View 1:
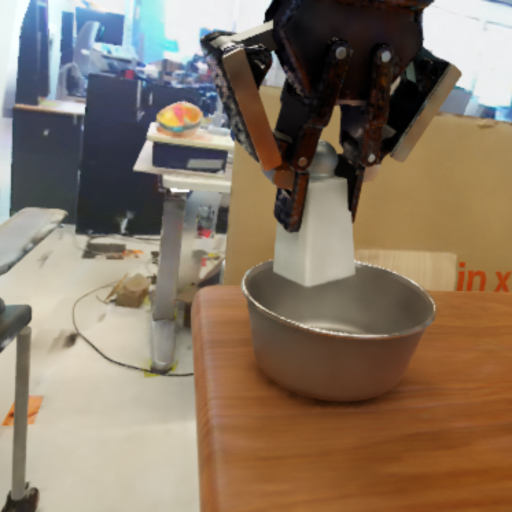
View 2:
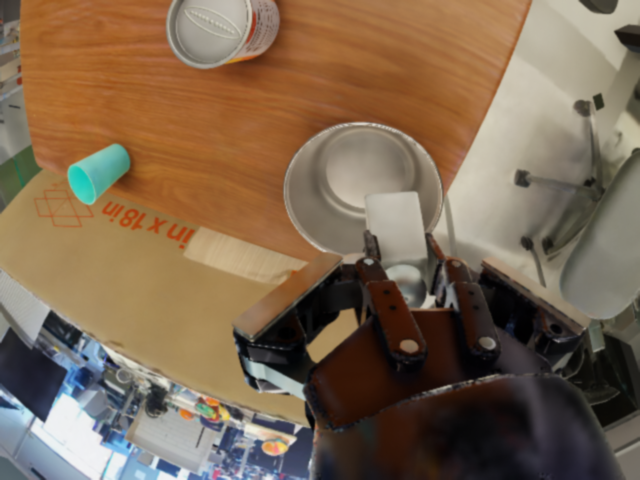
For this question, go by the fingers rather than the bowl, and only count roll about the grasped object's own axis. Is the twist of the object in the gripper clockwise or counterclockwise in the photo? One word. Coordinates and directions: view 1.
counterclockwise

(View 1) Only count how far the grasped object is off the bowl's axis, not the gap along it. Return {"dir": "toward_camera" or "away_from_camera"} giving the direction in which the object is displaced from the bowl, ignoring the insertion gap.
{"dir": "toward_camera"}

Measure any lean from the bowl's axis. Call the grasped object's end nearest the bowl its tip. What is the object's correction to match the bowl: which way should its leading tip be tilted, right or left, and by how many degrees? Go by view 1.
Left, 8 degrees

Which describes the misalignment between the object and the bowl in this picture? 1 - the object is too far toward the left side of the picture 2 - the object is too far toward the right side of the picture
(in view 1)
1
